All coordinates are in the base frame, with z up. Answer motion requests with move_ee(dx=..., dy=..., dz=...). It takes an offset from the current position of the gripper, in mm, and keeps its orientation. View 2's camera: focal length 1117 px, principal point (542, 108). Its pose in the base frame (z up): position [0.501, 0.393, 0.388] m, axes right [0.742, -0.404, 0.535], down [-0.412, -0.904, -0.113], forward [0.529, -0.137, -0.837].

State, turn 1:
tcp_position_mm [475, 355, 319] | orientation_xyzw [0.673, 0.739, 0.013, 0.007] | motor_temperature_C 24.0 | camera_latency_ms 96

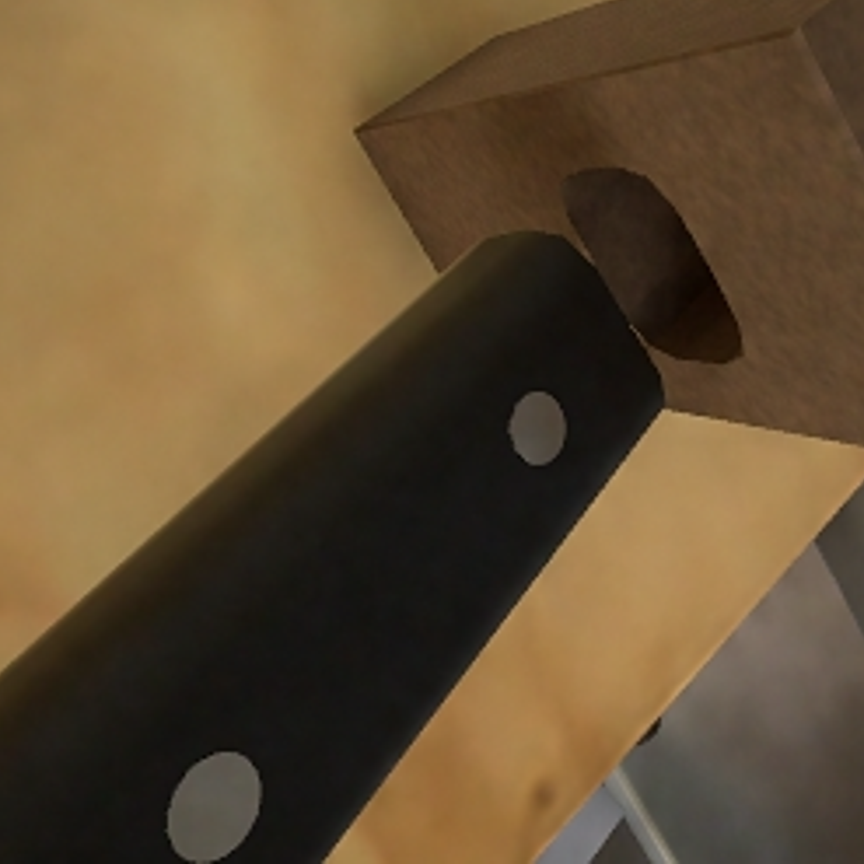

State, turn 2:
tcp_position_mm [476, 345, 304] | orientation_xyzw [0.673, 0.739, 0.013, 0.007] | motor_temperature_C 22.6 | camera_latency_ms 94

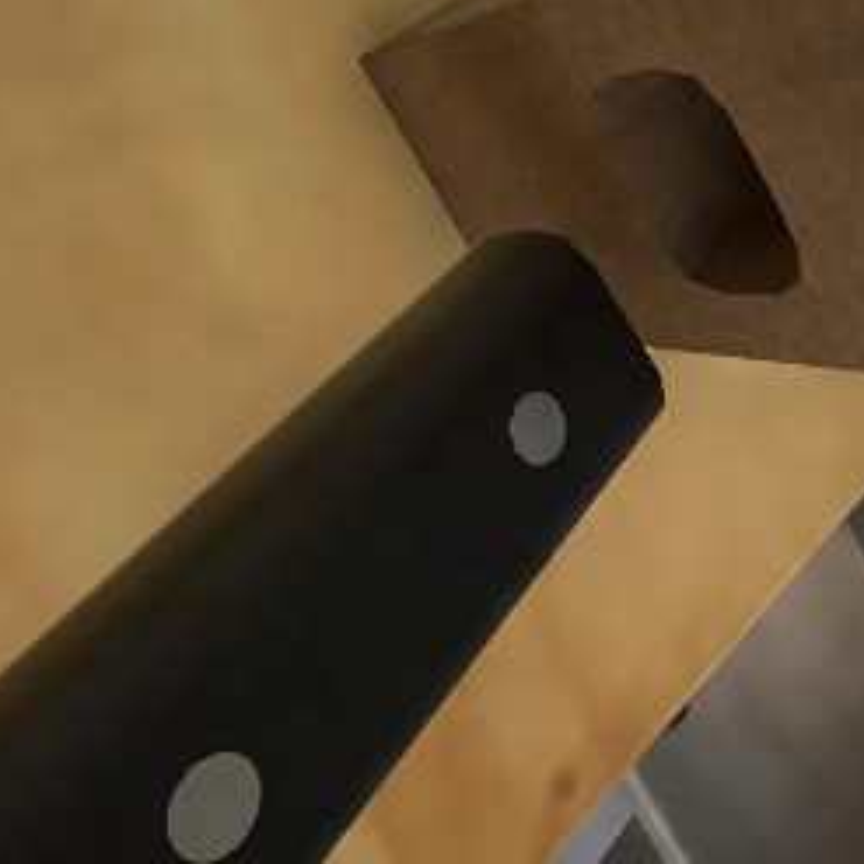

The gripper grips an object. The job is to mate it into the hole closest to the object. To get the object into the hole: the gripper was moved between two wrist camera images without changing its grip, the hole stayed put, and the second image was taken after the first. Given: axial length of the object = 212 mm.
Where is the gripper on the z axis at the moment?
304 mm
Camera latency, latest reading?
94 ms
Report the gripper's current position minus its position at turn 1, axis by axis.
[1, -10, -15]
